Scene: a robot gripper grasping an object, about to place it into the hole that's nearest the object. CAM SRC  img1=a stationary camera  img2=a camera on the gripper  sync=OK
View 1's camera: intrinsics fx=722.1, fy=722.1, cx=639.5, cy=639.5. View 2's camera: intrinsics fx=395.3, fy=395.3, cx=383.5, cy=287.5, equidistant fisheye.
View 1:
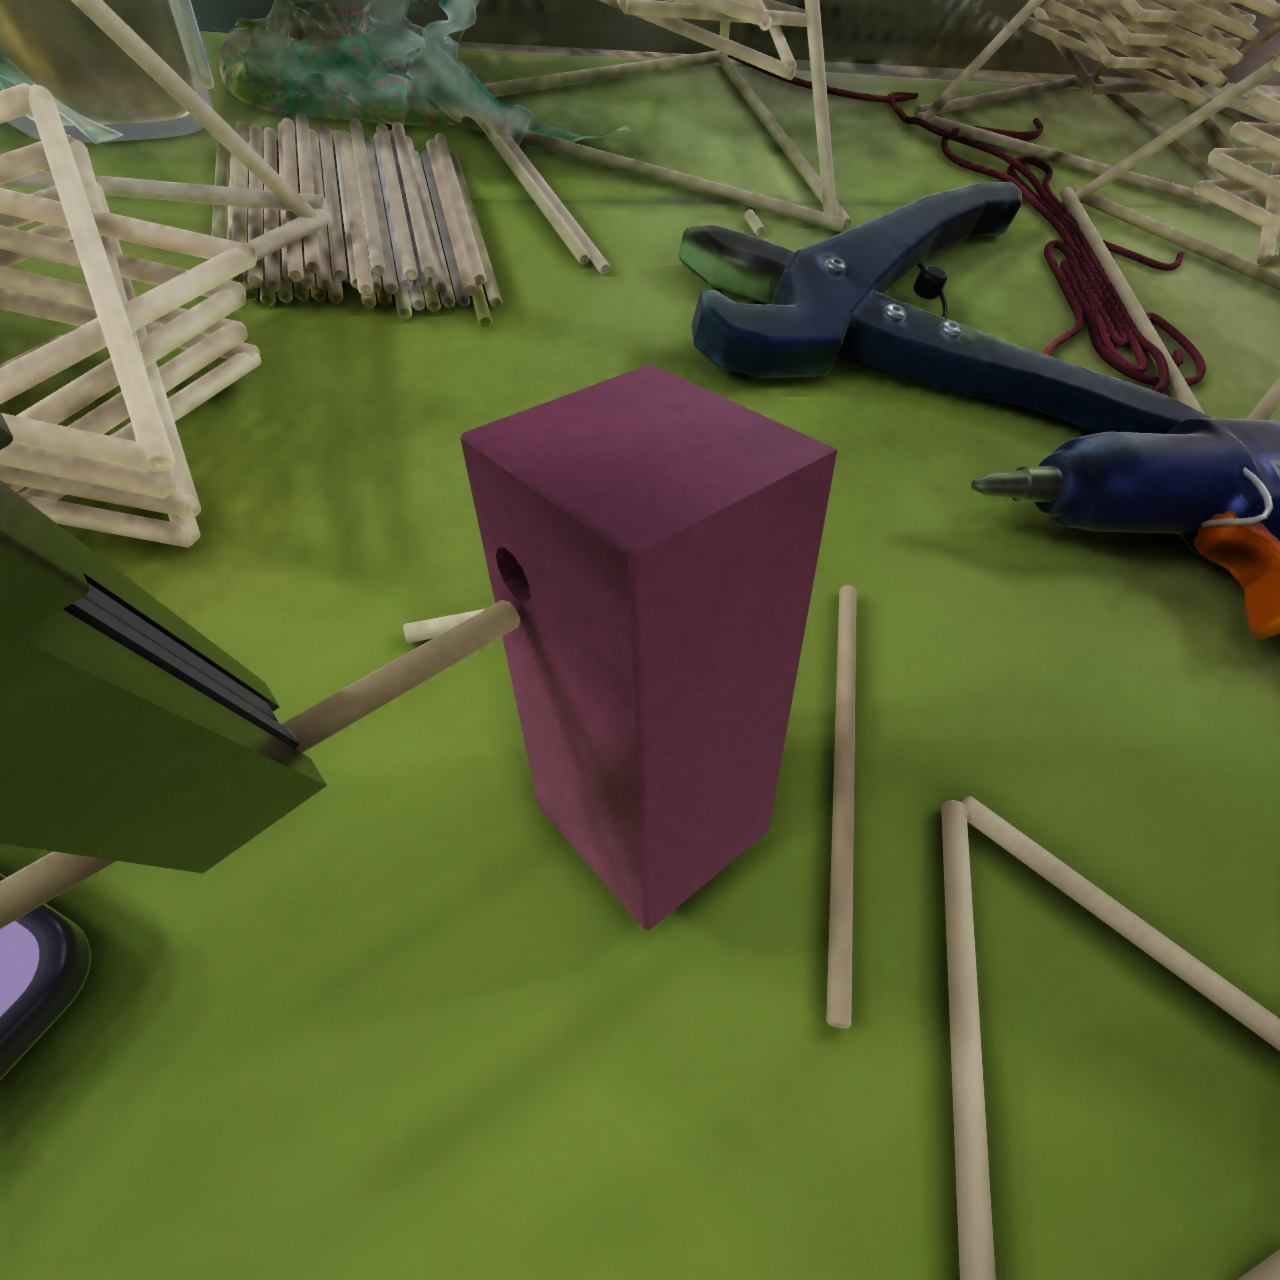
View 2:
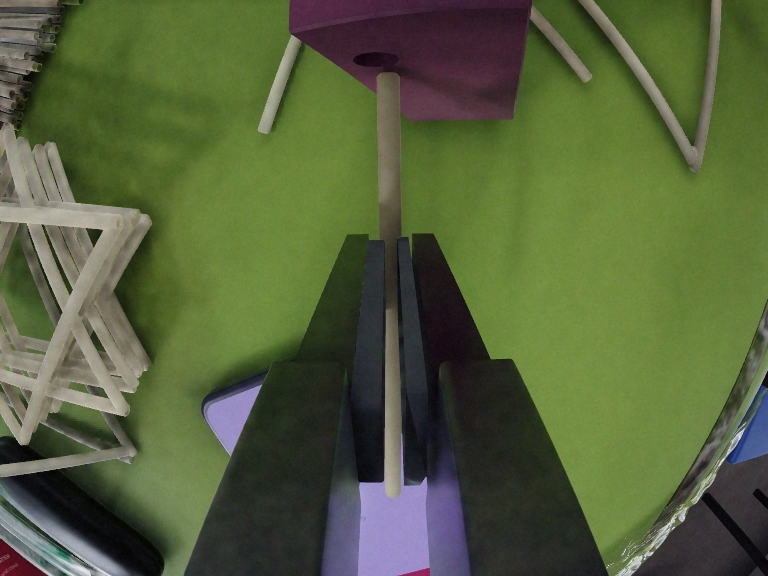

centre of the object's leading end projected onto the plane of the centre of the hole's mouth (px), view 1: (521, 607)
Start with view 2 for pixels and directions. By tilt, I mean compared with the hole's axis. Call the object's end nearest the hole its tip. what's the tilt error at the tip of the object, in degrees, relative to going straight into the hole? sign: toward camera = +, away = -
+5.2°
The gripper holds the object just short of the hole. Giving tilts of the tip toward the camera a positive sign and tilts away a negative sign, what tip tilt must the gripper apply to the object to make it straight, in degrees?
-5.2°
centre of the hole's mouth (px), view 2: (376, 59)
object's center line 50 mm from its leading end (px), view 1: (119, 836)
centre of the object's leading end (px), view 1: (513, 611)
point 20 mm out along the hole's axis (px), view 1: (368, 645)
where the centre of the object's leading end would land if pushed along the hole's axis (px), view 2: (387, 67)
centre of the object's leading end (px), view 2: (388, 73)
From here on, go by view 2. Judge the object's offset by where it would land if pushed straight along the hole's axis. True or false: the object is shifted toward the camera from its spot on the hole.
False
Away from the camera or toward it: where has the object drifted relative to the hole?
Away from it
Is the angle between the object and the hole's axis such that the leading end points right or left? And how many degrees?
right, 0.2 degrees
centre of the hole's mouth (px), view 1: (512, 575)
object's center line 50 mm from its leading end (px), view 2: (391, 329)
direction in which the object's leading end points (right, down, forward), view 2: [-0.02, -0.95, -0.32]
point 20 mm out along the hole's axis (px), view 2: (378, 171)
